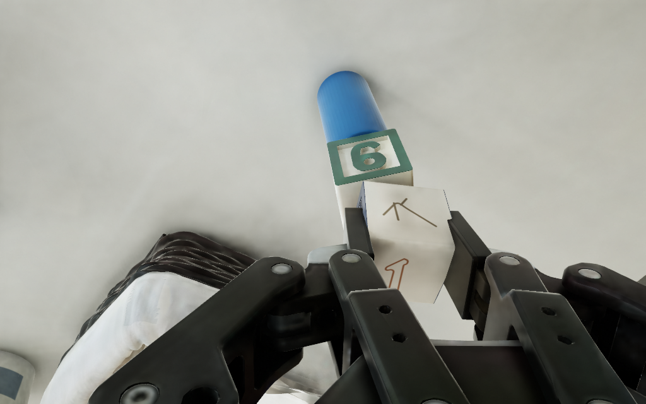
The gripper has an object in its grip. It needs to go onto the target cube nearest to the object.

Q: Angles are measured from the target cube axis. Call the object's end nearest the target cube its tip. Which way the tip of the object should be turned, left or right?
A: It should be turned to the left.

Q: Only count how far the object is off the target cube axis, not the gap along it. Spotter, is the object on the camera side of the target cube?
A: No

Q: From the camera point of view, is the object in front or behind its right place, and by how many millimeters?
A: Behind, 2.4 mm

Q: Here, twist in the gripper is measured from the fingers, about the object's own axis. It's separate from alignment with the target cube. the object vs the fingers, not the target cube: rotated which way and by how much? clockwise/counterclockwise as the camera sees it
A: clockwise, 6°

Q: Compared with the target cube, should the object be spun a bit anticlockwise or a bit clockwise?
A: anticlockwise

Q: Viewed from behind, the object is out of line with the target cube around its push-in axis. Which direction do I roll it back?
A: Counterclockwise

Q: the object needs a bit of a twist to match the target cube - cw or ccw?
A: ccw

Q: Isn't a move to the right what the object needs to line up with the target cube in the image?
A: No
